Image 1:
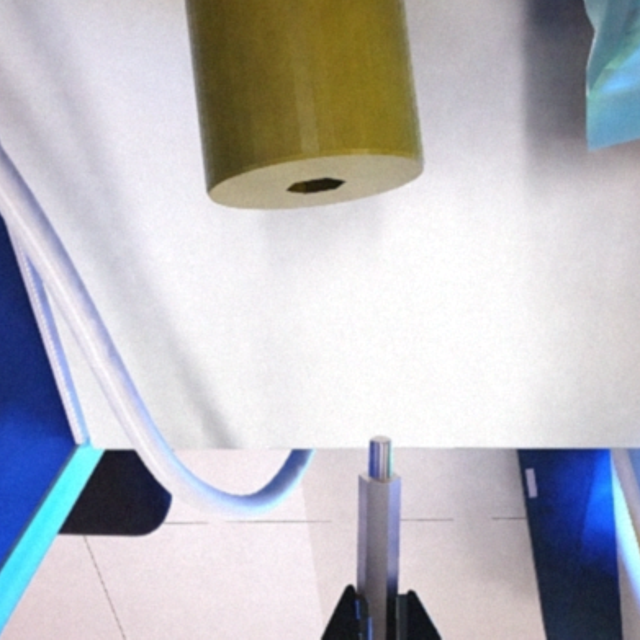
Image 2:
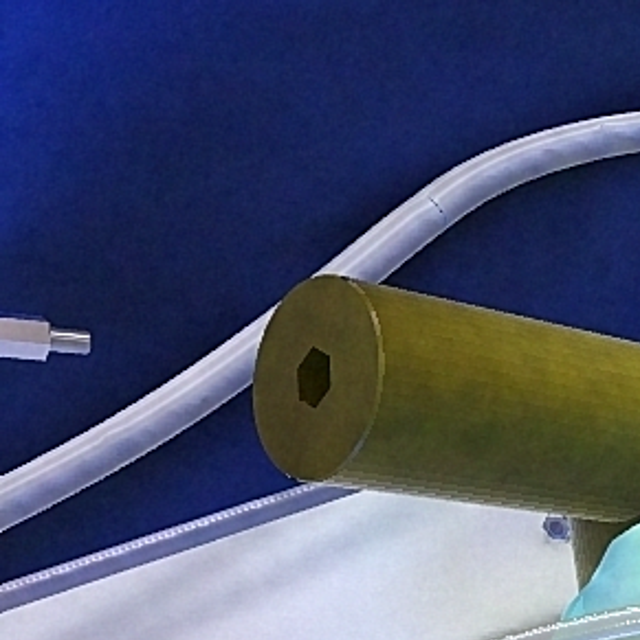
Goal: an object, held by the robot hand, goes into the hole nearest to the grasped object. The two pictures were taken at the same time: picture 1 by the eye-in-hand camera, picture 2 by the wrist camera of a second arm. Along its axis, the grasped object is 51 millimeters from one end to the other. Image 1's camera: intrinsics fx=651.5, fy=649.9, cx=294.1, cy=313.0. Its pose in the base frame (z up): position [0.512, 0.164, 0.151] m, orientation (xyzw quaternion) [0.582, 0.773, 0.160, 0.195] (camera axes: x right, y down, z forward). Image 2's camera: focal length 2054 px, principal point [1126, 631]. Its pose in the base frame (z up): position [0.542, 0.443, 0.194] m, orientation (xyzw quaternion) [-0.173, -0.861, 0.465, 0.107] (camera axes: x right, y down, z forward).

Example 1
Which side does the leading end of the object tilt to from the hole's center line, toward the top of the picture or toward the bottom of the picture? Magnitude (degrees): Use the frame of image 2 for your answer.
Up, 5°
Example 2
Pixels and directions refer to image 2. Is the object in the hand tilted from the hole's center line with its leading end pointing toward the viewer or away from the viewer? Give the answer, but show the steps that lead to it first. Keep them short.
If it were straight, the object would be seen about 62° from end-on
It's seen about 71° from end-on
Its tail end leans 71 - 62 = 9° away from the viewer, so its leading end points toward the viewer
Answer: Toward
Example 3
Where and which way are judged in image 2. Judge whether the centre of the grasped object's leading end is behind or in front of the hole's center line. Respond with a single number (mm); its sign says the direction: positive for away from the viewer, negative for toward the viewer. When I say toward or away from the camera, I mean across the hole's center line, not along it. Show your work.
Image 2: leading end at [87, 342], hole at [314, 377]
Image 1: leading end at [380, 438], hole at [315, 186]
Let g be the gap along the axis, d the offset away from image 2's camera, and s the offset downward in image 2
s ≈ 0.6 mm
In image 2 it looks 26.0 mm out along the axis: 0.83 g + 0.55 d = 26.0
In image 1 it looks 4.5 mm across the axis (right is positive): -0.94 d + 0.34 s = 4.5
Solving: g = 34.4 mm, d = -4.6 mm
Answer: -4.6
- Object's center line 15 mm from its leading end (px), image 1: [378, 547]
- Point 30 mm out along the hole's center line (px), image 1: [342, 408]
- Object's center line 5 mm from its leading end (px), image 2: [44, 338]
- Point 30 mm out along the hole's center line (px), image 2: [103, 340]
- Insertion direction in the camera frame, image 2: [0.56, 0.06, 0.83]
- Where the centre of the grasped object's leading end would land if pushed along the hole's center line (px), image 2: [333, 385]
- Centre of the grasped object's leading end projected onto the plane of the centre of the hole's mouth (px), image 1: [349, 180]
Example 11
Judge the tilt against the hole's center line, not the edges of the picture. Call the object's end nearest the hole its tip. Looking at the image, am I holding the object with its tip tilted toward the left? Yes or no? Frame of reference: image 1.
No
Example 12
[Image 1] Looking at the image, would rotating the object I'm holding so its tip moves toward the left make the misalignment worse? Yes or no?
No
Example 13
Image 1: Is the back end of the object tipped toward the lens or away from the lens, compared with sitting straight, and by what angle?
Away from the lens, 8°
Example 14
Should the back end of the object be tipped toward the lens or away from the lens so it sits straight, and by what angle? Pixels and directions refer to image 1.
Toward the lens, 8°
